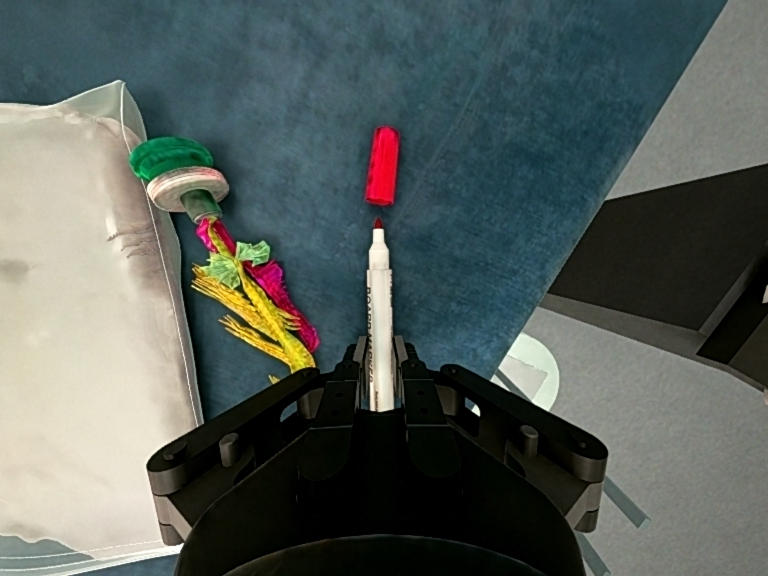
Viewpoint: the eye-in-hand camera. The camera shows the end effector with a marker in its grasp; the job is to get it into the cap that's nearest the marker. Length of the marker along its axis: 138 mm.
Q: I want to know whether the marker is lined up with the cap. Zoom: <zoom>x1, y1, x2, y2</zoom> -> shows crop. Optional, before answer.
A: <zoom>340, 170, 440, 270</zoom>
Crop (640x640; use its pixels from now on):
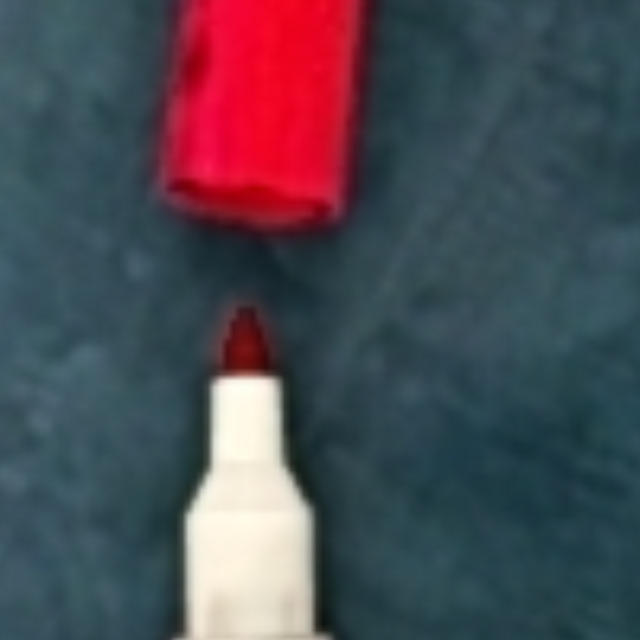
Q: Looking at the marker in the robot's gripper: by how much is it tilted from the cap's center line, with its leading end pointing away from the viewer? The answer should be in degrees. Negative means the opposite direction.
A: 4
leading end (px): (244, 307)
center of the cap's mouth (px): (251, 204)
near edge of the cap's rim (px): (252, 189)
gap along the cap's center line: 9.3 mm
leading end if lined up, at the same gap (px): (239, 304)
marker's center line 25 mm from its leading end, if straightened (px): (214, 565)
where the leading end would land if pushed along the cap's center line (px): (256, 208)
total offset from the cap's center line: 1.8 mm
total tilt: 9°
